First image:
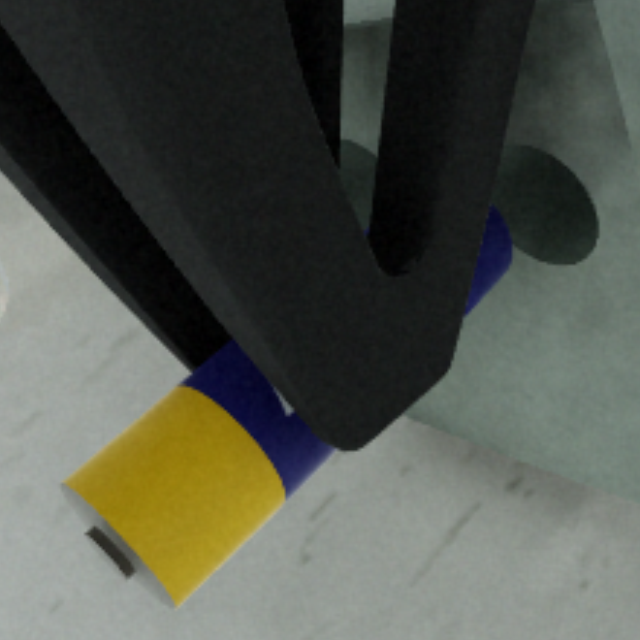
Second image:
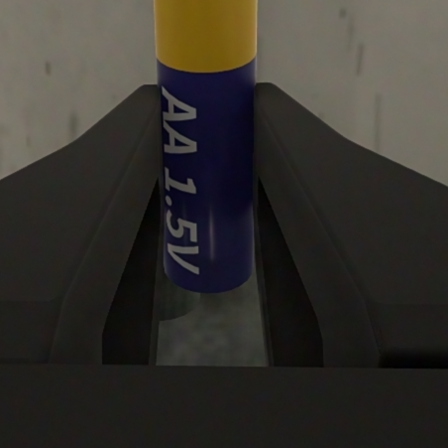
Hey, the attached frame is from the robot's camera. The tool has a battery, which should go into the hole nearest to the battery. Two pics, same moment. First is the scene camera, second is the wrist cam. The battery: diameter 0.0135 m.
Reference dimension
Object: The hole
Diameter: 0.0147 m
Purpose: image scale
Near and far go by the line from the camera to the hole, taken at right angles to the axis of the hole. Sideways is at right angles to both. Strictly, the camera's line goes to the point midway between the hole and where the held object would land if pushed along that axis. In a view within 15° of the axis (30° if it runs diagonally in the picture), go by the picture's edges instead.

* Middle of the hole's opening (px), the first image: (536, 206)
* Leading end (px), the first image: (460, 230)
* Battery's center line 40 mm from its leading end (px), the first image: (189, 481)
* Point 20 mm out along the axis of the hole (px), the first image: (413, 325)
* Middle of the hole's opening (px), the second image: (151, 291)
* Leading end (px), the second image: (208, 267)
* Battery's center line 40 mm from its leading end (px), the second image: (205, 22)
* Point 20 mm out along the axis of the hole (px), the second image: (158, 175)
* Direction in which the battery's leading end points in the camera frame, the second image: [0.06, 0.89, 0.45]
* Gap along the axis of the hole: 3.4 mm
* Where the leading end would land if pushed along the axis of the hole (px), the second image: (206, 286)
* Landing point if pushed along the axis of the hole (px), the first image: (478, 213)

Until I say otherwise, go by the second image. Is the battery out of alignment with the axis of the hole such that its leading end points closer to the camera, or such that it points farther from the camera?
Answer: Farther

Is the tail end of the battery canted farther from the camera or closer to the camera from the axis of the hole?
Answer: Closer

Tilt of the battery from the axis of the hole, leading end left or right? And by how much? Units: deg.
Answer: Right, 5°

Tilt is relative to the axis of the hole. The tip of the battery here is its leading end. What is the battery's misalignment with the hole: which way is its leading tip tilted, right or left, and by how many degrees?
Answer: Right, 5 degrees

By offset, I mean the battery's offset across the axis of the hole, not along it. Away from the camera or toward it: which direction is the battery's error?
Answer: Away from the camera.

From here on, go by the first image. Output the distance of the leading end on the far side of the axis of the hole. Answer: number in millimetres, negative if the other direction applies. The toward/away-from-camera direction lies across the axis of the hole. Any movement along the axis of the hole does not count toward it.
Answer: 7.9

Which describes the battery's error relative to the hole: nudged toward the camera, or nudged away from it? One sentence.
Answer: It's nudged away from the camera.
